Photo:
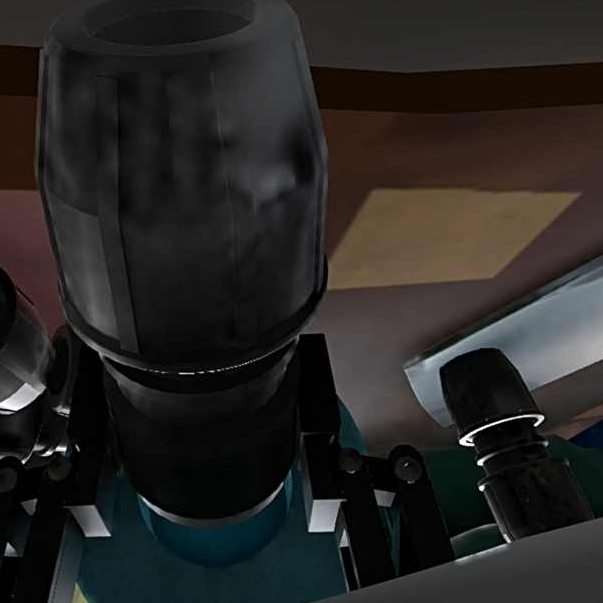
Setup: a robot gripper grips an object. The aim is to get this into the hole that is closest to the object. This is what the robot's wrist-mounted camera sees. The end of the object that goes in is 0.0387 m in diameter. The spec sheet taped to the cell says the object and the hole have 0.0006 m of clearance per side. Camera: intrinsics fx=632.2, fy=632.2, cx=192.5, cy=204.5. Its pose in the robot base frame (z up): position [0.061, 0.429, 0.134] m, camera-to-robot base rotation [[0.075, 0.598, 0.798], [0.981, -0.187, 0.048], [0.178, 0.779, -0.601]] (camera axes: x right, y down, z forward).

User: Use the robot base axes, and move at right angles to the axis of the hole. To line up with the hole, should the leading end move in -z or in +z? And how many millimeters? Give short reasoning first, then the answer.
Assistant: Move right ≈ 0.0 mm, along [0.01, 0.98, 0.18]
Move down in the image ≈ -0.6 mm, along [0.00, -0.18, 0.98]
z: 0.0 × 0.18 + -0.6 × 0.98 = -0.6 mm
Answer: -z, 0.6 mm
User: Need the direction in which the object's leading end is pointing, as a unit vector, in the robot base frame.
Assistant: [0.95, -0.06, 0.32]
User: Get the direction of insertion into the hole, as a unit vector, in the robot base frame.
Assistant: [1.00, -0.01, 0.00]
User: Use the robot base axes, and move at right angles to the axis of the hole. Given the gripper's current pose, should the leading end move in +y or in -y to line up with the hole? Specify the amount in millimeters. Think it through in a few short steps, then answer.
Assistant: Move right ≈ 0.0 mm, along [0.01, 0.98, 0.18]
Move down in the image ≈ -0.6 mm, along [0.00, -0.18, 0.98]
y: 0.0 × 0.98 + -0.6 × -0.18 = 0.1 mm
Answer: +y, 0.1 mm
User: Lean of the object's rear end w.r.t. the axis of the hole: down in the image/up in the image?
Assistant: Up
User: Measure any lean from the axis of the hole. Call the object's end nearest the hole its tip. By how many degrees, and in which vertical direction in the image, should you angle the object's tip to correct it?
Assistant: 19° up
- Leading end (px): (208, 448)
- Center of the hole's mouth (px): (213, 477)
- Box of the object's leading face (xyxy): [127, 384, 289, 527]
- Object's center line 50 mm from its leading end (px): (192, 276)
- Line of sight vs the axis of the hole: 14°
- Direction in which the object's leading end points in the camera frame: [0.07, 0.83, 0.56]
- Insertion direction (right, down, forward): [0.07, 0.60, 0.80]
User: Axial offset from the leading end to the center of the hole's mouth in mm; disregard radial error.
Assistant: Hard to tell from nearly end-on: roughly 15 to 34 mm. A look from the side would help.
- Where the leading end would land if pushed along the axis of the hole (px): (213, 480)
